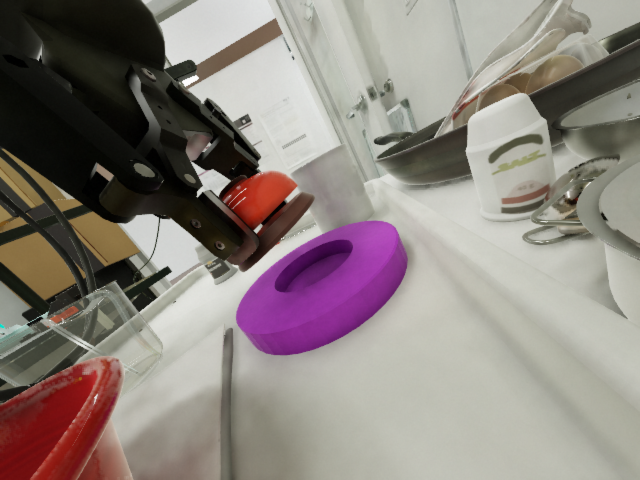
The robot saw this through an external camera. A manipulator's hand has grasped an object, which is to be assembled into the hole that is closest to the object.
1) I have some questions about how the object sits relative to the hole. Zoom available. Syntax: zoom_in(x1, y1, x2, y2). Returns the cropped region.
zoom_in(200, 120, 520, 440)
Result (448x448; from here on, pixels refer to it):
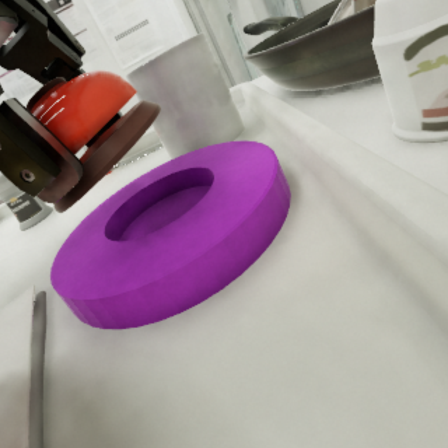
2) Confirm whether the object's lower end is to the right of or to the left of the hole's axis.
left
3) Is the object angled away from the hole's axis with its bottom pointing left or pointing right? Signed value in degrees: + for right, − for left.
16
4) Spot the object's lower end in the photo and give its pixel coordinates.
(111, 159)
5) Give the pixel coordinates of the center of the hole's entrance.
(157, 200)
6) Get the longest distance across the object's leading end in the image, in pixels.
147 px
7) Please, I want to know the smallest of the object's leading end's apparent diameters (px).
14 px
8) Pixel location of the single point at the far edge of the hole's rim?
(147, 185)
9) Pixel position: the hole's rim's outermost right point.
(209, 169)
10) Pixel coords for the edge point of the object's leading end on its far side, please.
(110, 152)
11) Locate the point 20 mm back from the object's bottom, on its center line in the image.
(81, 131)
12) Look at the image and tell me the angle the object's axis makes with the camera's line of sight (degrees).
85°
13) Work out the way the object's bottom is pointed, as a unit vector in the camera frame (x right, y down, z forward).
[0.69, 0.68, 0.25]
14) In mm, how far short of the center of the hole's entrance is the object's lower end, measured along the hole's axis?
38.2 mm
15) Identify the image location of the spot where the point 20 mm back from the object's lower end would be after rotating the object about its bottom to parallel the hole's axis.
(90, 124)
